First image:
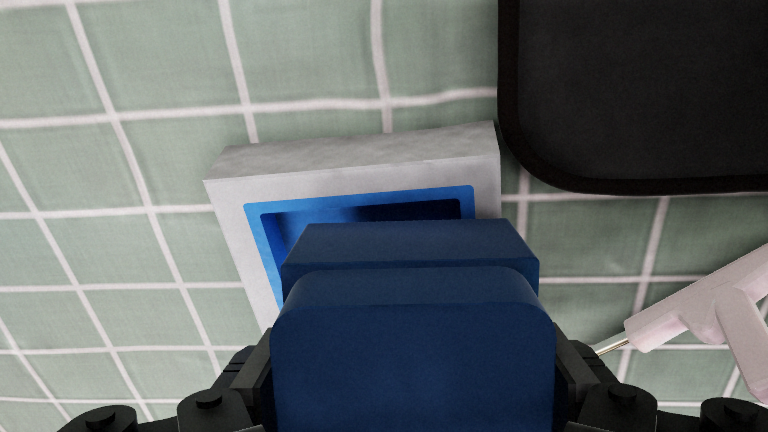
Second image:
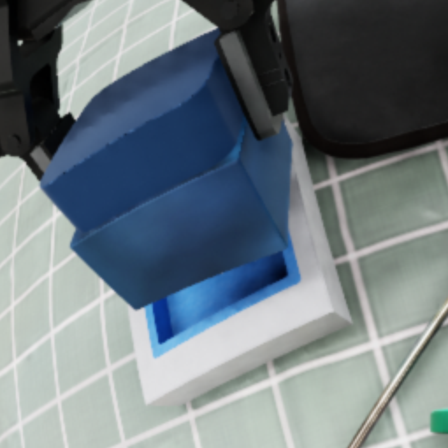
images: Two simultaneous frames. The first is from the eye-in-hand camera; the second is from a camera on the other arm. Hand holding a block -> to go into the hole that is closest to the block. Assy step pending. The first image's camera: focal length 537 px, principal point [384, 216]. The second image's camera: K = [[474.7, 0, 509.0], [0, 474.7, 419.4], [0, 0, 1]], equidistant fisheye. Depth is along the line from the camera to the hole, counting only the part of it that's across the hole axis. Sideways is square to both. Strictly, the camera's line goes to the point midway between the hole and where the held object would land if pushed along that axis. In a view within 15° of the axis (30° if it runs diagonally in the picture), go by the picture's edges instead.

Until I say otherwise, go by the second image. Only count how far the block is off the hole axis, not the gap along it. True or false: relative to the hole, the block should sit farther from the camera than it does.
True

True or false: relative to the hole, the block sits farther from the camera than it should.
False

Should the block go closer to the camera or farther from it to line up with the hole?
Farther

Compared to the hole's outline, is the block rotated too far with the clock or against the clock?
with

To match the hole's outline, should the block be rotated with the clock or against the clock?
against

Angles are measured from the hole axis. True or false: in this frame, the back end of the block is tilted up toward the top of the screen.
True

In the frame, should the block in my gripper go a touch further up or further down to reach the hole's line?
down

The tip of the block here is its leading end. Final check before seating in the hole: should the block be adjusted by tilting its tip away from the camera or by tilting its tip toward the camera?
It should be adjusted by tilting its tip 13° away from the camera.

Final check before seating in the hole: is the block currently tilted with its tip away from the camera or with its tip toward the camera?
It is tilted with its tip 13° toward the camera.
